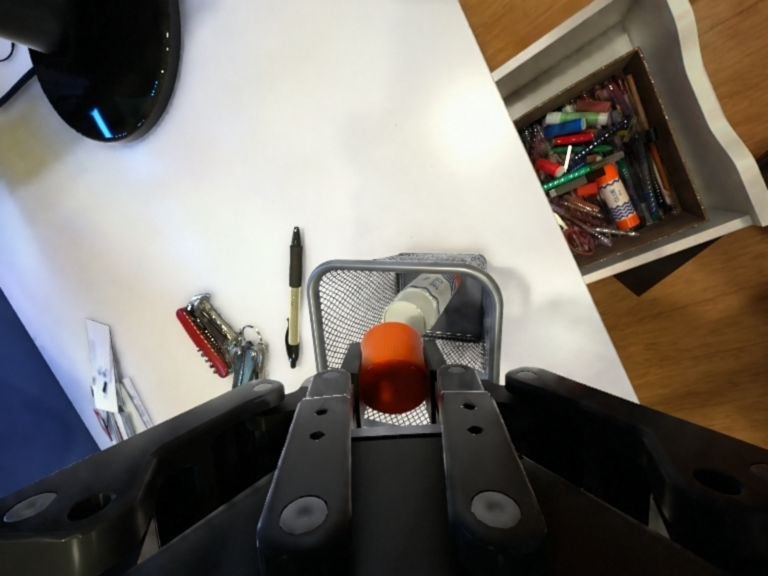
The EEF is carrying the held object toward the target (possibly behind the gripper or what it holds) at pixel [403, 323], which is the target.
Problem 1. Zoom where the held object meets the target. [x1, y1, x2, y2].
[340, 280, 510, 450]
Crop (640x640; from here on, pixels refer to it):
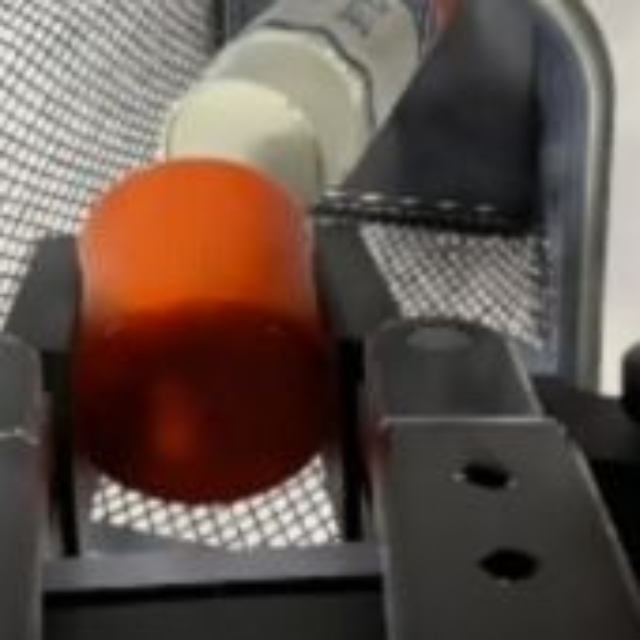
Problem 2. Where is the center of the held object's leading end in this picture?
(195, 257)
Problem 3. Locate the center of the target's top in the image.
(239, 162)
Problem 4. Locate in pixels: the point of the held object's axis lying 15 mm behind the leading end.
(199, 346)
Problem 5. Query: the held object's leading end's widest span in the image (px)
240
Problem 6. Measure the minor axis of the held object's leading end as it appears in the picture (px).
195
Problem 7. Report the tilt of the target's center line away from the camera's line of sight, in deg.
28
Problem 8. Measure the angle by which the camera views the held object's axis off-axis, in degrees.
37
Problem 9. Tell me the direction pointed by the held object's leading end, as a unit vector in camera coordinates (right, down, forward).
[0.00, -0.44, 0.90]
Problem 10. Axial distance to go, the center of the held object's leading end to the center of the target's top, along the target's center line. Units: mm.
29.6 mm
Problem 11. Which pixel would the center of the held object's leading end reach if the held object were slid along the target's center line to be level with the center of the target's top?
(271, 162)
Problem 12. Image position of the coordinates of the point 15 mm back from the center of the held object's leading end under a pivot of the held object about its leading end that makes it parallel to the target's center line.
(145, 320)
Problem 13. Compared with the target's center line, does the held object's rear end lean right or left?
right
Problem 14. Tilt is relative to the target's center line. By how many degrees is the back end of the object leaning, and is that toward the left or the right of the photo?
21°, toward the right.
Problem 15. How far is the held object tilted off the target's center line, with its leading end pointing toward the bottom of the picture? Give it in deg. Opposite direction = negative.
-10
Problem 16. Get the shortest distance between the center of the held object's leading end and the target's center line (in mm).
4.6
